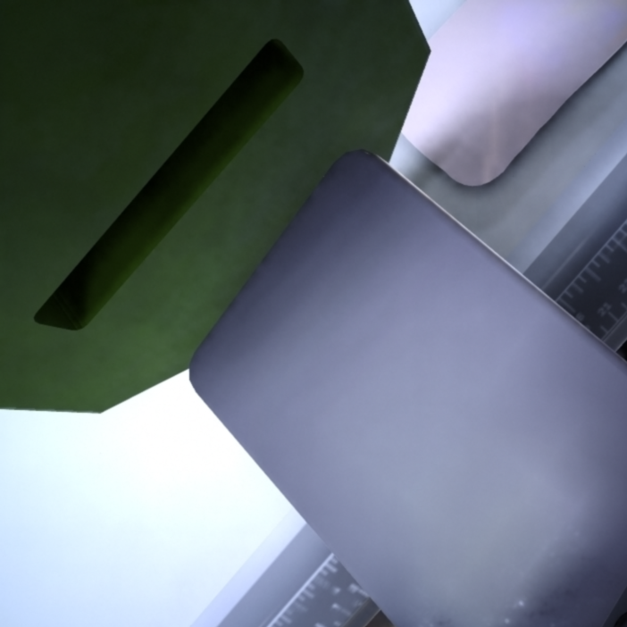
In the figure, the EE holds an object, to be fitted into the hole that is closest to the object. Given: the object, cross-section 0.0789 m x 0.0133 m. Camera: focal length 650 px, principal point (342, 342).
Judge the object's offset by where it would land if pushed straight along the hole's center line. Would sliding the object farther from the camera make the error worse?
Yes
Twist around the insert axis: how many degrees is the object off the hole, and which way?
7.4°, counterclockwise
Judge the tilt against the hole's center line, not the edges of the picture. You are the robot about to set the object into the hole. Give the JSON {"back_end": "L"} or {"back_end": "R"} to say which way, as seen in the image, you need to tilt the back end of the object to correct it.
{"back_end": "L"}
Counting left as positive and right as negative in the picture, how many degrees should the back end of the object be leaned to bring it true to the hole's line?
3.0°
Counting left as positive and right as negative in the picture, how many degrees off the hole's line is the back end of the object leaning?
-3.0°
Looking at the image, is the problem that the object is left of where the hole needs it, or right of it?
It's right of it.
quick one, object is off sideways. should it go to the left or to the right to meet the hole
to the left
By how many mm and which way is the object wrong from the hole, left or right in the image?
8.0 mm right
